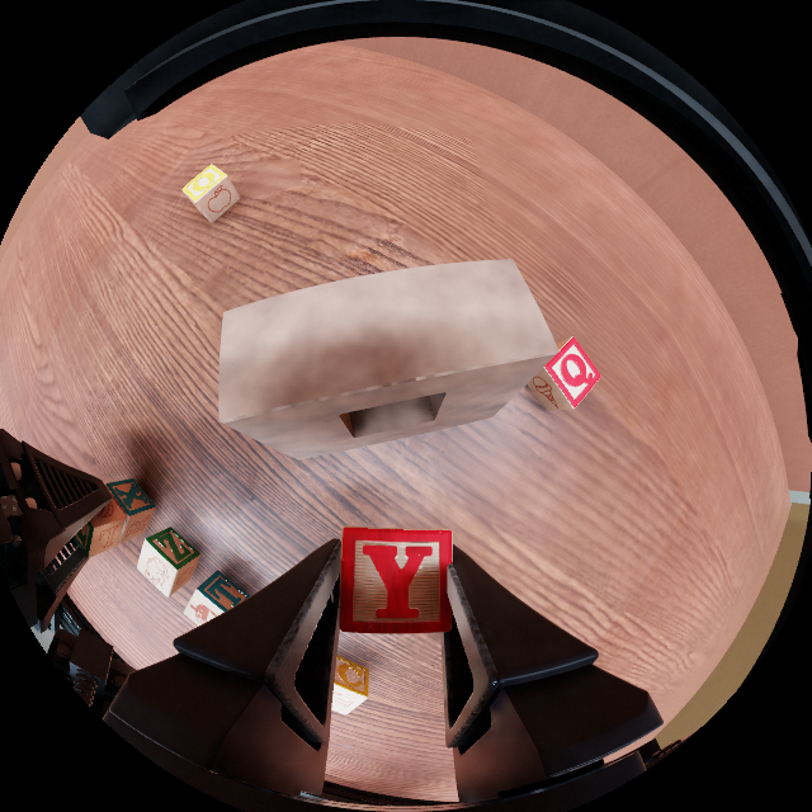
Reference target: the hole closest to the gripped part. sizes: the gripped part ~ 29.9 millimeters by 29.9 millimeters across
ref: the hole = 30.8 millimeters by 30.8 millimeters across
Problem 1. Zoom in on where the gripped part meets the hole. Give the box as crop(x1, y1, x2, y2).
crop(210, 310, 530, 630)
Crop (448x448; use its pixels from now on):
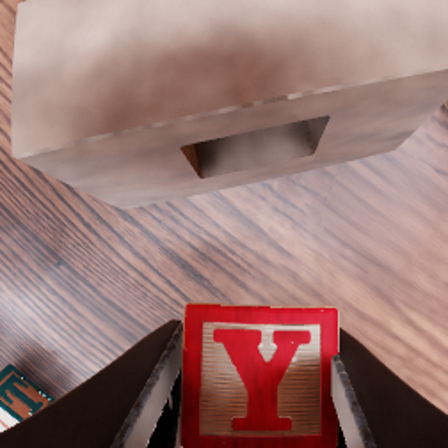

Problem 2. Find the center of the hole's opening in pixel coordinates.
[256, 151]

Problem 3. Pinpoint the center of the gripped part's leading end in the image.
[257, 307]

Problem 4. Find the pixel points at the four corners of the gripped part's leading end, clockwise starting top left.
[183, 300], [340, 304], [311, 310], [195, 306]

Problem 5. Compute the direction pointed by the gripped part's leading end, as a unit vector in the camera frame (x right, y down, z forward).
[0.01, -0.90, 0.44]

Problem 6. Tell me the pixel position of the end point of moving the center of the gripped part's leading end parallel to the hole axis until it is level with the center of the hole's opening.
[225, 161]

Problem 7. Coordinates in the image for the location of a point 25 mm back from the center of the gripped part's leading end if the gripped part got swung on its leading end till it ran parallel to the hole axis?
[283, 408]

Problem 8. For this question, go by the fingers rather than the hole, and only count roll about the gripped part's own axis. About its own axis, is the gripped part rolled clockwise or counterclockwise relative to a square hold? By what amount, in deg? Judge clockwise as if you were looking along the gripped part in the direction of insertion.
clockwise, 5°

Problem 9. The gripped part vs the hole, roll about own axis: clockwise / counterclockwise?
clockwise

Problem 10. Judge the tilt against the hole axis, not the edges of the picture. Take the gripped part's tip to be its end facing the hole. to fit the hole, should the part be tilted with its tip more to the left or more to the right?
left

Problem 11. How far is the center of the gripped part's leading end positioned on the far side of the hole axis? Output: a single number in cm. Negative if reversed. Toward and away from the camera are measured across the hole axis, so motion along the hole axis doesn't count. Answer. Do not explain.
0.22

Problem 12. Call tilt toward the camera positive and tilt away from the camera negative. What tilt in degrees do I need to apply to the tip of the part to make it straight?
+8°
